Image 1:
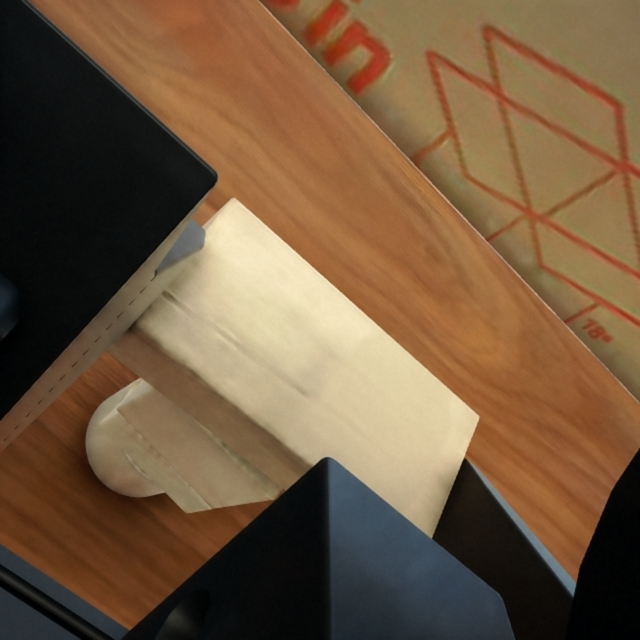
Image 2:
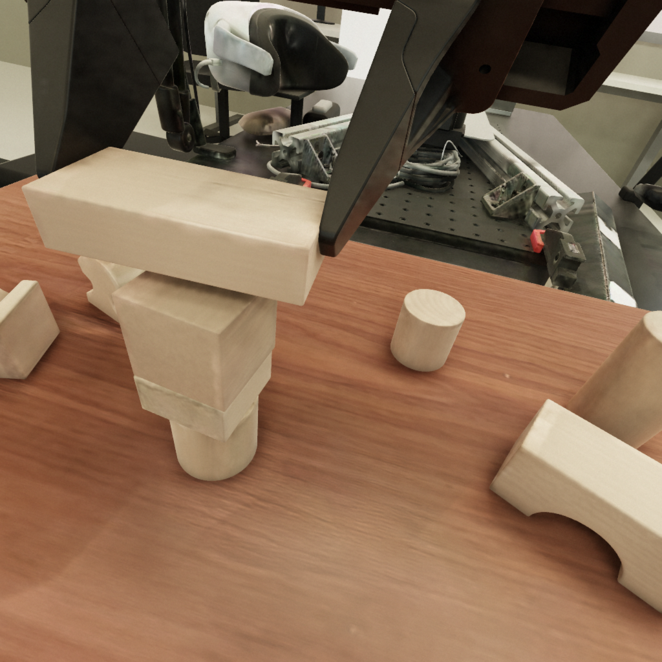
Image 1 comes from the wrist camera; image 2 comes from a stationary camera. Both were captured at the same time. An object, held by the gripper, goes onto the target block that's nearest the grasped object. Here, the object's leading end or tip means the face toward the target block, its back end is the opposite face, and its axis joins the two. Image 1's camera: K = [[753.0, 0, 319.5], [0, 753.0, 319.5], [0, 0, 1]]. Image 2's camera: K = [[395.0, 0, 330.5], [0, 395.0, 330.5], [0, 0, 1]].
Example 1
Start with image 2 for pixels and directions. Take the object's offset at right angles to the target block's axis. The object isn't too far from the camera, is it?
Yes, it is.
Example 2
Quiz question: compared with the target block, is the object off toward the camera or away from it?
Away from it
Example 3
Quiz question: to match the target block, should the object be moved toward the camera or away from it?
Toward it
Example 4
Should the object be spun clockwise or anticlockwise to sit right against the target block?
clockwise
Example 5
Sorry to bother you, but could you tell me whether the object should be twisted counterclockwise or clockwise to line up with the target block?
Clockwise
